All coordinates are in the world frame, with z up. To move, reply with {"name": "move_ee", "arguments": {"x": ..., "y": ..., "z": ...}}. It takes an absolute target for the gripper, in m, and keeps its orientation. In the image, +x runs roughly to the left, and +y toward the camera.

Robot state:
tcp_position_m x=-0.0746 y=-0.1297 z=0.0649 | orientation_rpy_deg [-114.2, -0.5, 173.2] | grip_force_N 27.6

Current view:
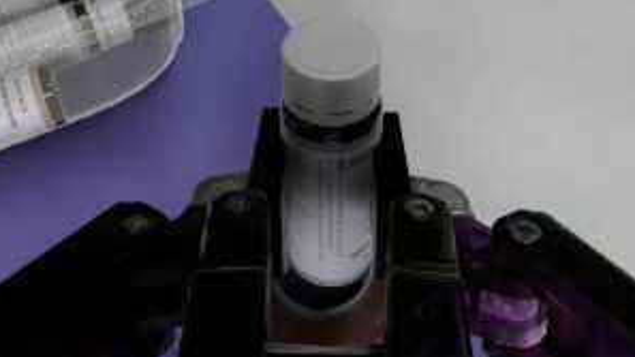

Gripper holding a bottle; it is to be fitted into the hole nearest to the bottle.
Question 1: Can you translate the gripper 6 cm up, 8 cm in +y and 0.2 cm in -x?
{"name": "move_ee", "arguments": {"x": -0.0766, "y": -0.0497, "z": 0.1249}}
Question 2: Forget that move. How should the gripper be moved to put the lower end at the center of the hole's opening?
{"name": "move_ee", "arguments": {"x": -0.0722, "y": -0.1293, "z": 0.0627}}
